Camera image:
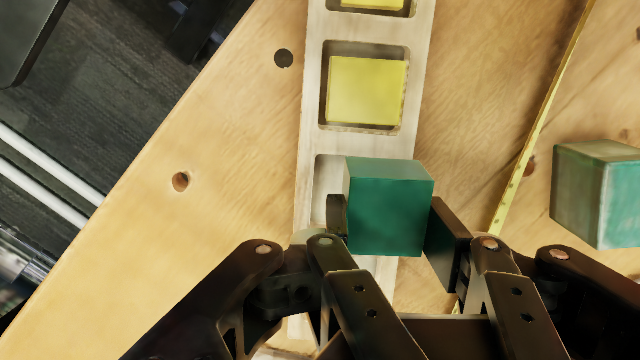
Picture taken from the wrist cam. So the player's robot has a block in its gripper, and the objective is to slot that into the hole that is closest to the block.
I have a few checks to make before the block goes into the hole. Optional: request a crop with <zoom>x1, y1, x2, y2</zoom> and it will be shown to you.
<zoom>250, 80, 480, 310</zoom>
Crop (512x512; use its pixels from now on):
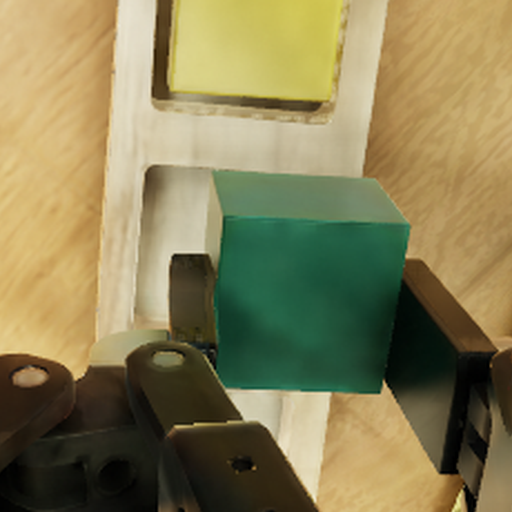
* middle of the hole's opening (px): [225, 259]
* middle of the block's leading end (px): [284, 253]
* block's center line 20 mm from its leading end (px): [302, 300]
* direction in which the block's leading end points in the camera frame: [-0.03, -0.38, 0.92]
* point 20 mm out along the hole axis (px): [233, 292]
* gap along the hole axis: 14.3 mm
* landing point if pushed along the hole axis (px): [274, 232]
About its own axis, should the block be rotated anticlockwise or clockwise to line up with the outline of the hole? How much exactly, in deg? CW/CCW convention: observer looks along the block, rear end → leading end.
clockwise, 1°
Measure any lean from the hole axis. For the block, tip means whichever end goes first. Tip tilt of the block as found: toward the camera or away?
As found, the tip is tilted 7° toward the camera.
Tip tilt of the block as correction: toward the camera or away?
As correction, the tip should be tilted 7° away from the camera.
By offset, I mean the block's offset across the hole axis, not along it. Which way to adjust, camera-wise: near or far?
Far.
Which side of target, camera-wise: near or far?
Near.
